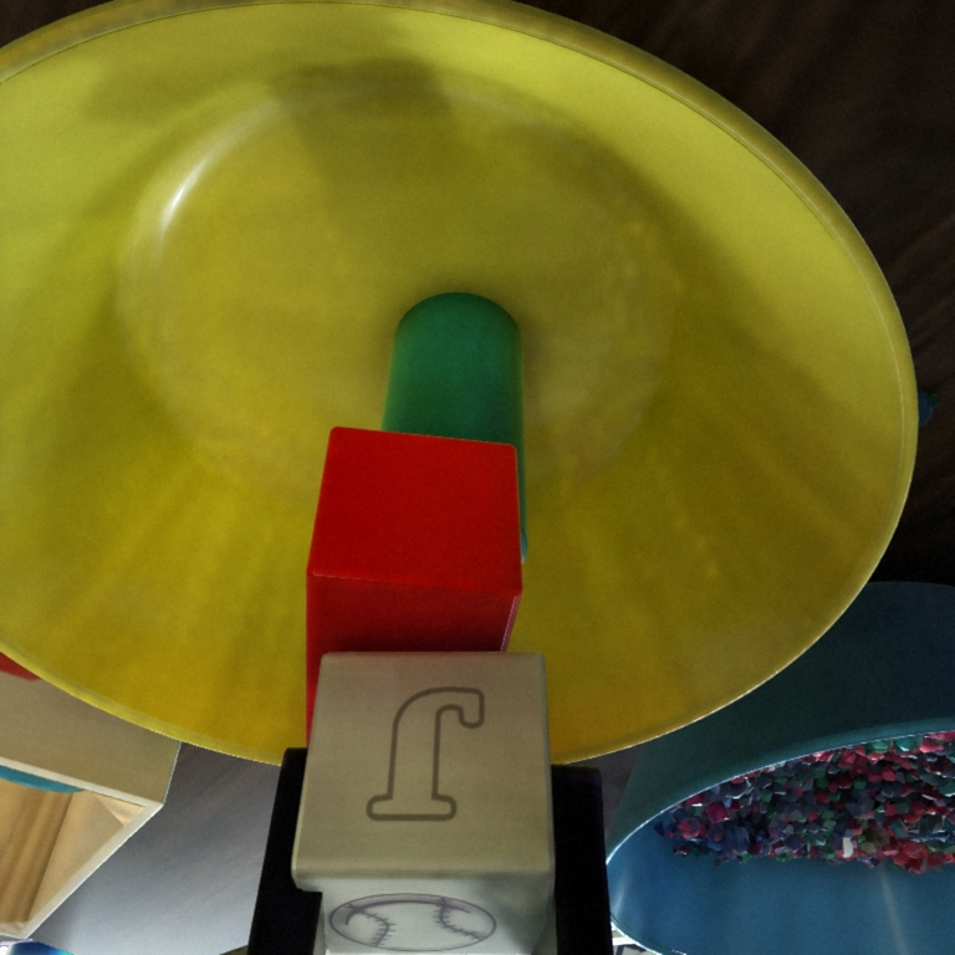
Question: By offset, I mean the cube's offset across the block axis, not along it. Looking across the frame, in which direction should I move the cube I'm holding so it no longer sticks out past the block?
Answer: To the left.

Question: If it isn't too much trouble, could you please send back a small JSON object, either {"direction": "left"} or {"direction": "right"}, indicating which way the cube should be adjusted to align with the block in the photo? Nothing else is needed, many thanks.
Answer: {"direction": "left"}

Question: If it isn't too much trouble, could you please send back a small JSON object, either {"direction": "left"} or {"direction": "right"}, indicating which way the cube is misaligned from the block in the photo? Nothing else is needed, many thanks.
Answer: {"direction": "right"}

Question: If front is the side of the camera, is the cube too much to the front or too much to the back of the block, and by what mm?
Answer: Too much to the front, 6 mm.

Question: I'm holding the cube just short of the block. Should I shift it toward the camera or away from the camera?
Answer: I should shift it away from the camera.

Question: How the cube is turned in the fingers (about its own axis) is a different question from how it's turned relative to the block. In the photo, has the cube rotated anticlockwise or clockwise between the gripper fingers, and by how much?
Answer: It has rotated 7° anticlockwise between the fingers.

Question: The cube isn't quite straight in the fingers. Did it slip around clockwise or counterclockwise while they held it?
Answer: It slipped around counterclockwise, 7 degrees.

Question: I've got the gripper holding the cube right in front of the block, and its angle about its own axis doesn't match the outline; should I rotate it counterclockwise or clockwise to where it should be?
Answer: Rotate it 9° clockwise.
